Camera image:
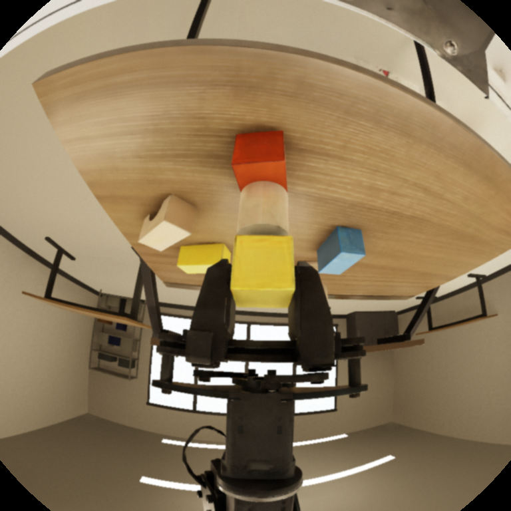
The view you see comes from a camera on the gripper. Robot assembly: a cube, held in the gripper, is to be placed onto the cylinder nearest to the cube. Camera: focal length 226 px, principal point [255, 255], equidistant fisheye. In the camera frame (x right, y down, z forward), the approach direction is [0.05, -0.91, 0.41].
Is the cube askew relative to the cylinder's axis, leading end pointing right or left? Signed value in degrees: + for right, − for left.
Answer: -1
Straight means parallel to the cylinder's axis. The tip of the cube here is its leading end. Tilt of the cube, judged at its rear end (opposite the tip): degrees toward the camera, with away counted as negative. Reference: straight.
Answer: 6°
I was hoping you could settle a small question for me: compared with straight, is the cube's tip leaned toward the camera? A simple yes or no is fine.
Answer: No
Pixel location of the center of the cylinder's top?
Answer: [262, 237]
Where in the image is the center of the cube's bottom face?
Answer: [263, 249]
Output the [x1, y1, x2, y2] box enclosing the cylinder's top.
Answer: [236, 223, 288, 248]
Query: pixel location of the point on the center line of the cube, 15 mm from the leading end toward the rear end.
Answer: [263, 274]
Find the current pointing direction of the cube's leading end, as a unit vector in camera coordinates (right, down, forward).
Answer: [0.03, -0.87, 0.49]
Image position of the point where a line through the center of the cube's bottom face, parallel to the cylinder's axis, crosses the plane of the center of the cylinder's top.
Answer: [263, 237]
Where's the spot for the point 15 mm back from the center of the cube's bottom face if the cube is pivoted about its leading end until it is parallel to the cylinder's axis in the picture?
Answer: [262, 275]
